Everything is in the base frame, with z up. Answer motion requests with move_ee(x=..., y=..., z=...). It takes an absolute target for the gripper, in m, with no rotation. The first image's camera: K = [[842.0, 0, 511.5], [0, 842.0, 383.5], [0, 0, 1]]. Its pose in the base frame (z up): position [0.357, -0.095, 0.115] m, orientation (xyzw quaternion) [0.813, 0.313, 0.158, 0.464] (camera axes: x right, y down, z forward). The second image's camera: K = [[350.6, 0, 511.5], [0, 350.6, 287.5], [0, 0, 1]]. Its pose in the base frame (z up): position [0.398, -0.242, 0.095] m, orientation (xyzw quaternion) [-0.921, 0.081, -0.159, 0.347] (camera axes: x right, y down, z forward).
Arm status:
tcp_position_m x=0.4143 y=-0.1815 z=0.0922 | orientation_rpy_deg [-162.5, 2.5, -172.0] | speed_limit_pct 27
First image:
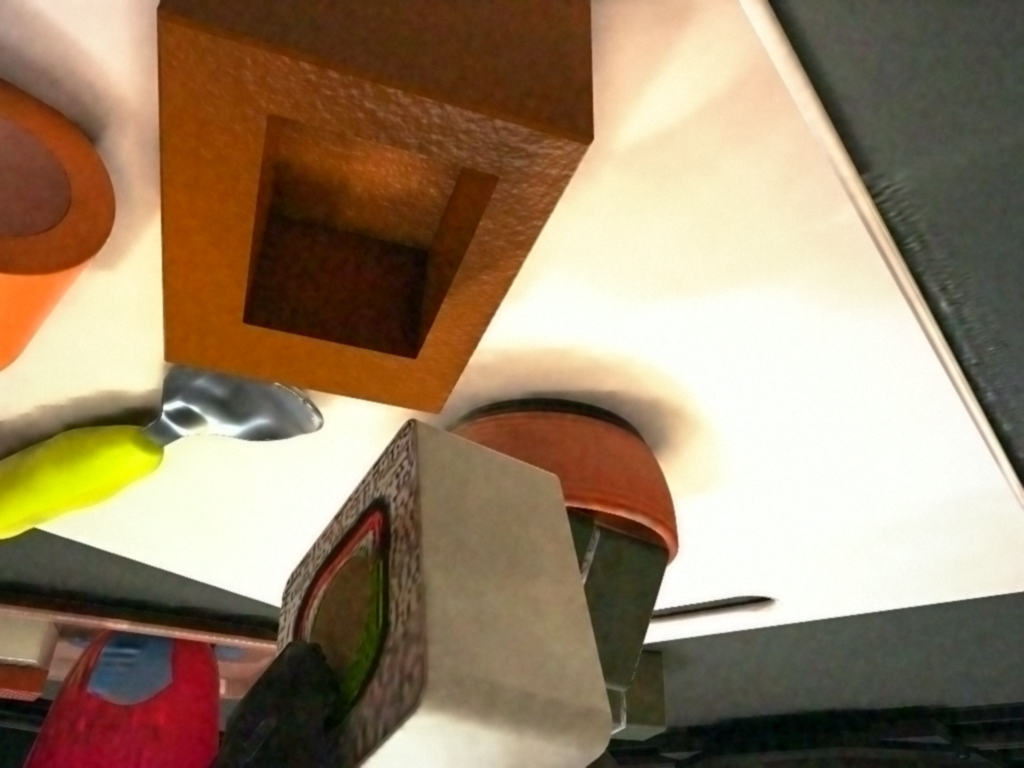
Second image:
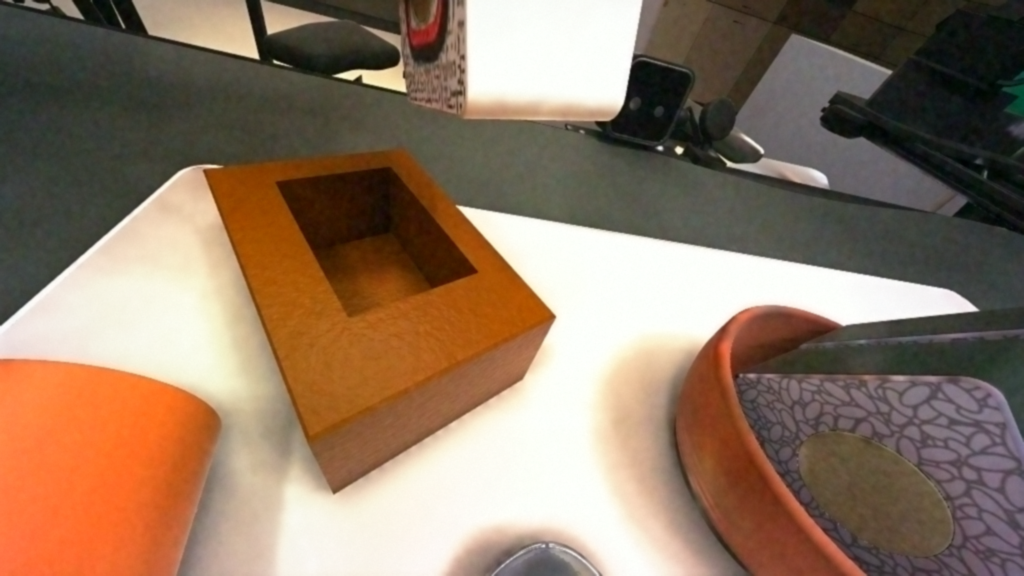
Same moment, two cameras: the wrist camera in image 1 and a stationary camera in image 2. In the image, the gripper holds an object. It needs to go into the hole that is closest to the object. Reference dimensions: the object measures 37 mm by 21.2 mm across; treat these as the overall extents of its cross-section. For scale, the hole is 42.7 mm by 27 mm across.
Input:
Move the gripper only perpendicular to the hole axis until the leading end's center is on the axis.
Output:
move_ee(x=0.3953, y=-0.1733, z=0.0922)

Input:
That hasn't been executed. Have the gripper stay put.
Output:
move_ee(x=0.4143, y=-0.1815, z=0.0922)
